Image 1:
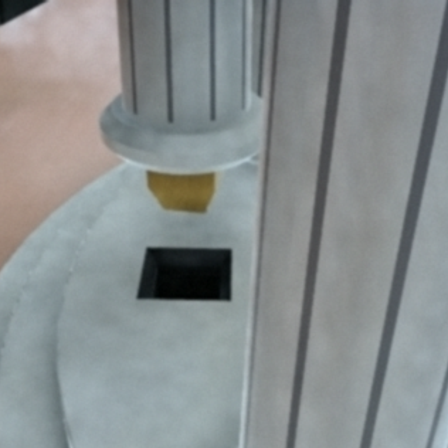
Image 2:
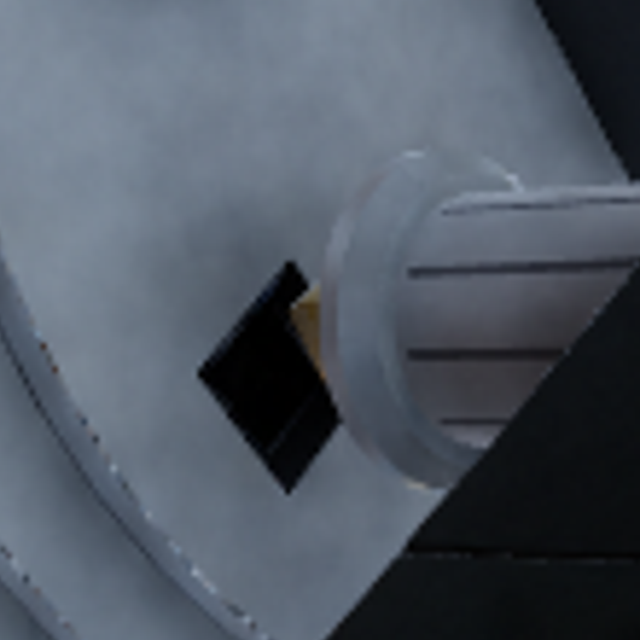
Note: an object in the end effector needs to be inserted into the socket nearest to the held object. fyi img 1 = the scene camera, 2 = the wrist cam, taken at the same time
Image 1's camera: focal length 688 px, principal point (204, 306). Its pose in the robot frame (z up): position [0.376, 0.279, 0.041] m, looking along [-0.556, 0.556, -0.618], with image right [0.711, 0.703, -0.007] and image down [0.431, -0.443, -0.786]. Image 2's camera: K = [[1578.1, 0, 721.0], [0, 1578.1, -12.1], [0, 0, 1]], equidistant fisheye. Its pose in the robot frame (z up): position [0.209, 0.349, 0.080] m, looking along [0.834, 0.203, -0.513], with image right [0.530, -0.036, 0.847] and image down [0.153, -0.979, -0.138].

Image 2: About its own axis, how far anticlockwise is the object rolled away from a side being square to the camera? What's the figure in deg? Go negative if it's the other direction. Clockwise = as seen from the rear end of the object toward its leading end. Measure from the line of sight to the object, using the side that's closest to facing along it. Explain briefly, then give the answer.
Across its leading end, its midline runs from (308, 281) to (349, 361)
Square to the camera, that would run from (328, 273) to (330, 370)
So it's rolled about 34° anticlockwise
Final answer: 34
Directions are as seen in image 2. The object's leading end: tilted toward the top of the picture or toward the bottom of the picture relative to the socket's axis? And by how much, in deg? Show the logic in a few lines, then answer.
Leading end at (329, 322)
20 mm back along its center line: (511, 319)
If it were straight, that would be at (511, 320)
The difference has a component of 1.4 px toward the top of the picture
At about 13.12 px/mm, that's 1.4 / 13.12 = 0.1 mm
Its rear end leans asin(0.1 / 20) = 0° that way
Final answer: 0°
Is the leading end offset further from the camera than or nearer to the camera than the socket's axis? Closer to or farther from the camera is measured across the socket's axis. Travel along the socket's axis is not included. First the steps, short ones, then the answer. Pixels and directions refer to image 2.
Image 2: leading end at (329, 322), socket at (289, 376)
Image 1: leading end at (188, 202), socket at (186, 272)
Let g be the gap along the axis, d the offset away from image 2's camera, and s the offset downward in image 2
s ≈ -4.8 mm
In image 2 it looks 3.3 mm out along the axis: 0.67 g + 0.74 d + 0.02 s = 3.3
In image 1 it looks 11.7 mm out along the axis: 0.82 g - 0.43 d - 0.38 s = 11.7
Solving: g = 9.8 mm, d = -4.3 mm
Final answer: nearer
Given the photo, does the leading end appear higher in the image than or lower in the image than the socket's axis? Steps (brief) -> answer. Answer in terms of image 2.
Leading end at (329, 322), socket at (289, 376)
Gap along the axis ≈ 9.8 mm
Pushed straight in, it lands at (252, 321)
Its miss has a component of 53.9 px toward the top of the picture
Scale that way ≈ 11.19 px/mm
Offset = 53.9 / 11.19 = 4.8 mm
Final answer: higher
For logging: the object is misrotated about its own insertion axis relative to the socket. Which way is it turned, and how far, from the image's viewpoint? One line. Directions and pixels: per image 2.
clockwise 9 degrees
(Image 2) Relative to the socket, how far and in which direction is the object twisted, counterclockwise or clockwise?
It's twisted 9° clockwise.
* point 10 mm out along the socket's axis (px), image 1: (185, 221)
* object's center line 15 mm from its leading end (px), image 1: (186, 116)
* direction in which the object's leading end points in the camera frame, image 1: [0.01, 0.79, 0.61]
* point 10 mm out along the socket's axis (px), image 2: (367, 379)
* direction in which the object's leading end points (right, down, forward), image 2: [-0.84, 0.14, 0.52]
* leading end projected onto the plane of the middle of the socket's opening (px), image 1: (189, 251)
